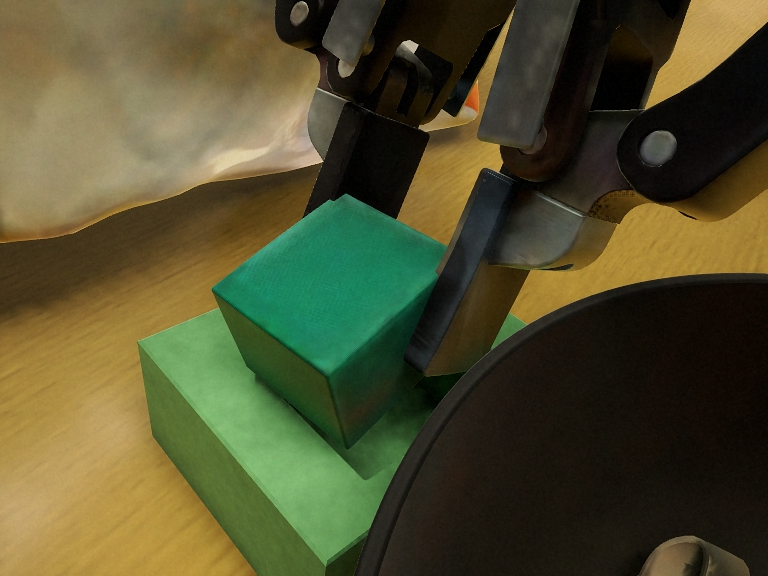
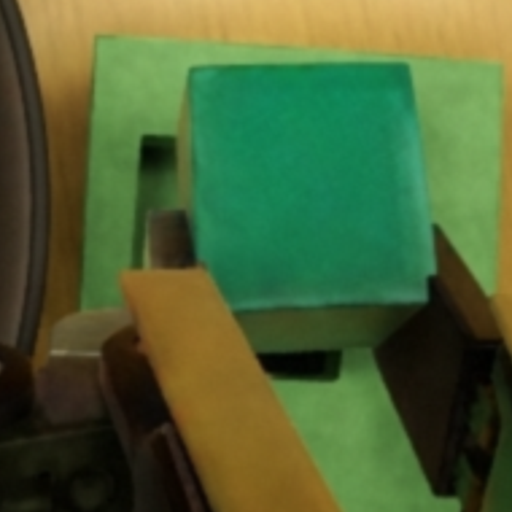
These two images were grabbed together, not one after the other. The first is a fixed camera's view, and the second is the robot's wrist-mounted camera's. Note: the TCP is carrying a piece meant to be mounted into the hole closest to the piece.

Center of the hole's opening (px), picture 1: (379, 384)
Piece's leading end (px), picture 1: (355, 351)
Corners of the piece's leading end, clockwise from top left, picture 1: (244, 366), (359, 271), (465, 336), (349, 453)
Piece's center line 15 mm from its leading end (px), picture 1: (344, 304)
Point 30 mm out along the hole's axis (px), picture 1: (396, 270)
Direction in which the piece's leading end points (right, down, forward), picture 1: [0.10, 0.67, 0.74]
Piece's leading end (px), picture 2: (282, 239)
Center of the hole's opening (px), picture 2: (240, 259)
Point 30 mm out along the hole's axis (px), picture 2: (262, 253)
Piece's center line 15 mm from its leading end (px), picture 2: (298, 205)
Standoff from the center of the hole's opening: 7.1 mm
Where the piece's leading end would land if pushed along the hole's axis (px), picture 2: (276, 241)
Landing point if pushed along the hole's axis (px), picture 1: (352, 375)
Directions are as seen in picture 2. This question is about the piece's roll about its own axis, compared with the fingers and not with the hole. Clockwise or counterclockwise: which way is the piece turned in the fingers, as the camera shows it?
counterclockwise
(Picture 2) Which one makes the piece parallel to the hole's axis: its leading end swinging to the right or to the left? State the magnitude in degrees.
2° right
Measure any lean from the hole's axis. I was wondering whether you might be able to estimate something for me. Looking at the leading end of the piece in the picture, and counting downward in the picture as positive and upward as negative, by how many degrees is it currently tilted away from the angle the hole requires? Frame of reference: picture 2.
+16°
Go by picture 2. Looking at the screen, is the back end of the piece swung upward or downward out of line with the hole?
upward
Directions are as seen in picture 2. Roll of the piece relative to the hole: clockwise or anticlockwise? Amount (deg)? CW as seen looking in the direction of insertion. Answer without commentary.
5° anticlockwise
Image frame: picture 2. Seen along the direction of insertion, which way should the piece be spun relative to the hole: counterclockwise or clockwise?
It should be spun clockwise.
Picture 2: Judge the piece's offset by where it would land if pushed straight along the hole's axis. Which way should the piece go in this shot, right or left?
It should go left.
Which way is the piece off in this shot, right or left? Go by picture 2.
It's off to the right.
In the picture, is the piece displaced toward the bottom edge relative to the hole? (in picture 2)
No
